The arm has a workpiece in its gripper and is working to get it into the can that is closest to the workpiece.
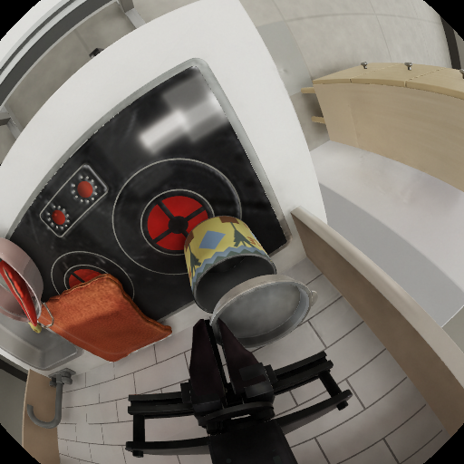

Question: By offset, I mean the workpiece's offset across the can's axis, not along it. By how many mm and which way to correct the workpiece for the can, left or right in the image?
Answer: 7 mm left
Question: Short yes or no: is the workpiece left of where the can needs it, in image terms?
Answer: No
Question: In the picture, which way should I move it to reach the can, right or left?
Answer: left
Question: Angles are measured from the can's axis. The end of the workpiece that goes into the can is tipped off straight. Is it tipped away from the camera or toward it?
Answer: away
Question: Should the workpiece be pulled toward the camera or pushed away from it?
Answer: pushed
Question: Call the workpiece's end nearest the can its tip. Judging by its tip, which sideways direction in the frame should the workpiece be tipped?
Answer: Left
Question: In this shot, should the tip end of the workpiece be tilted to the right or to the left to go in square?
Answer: It should be tilted to the left.
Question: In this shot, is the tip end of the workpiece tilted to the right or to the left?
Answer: It's tilted to the right.
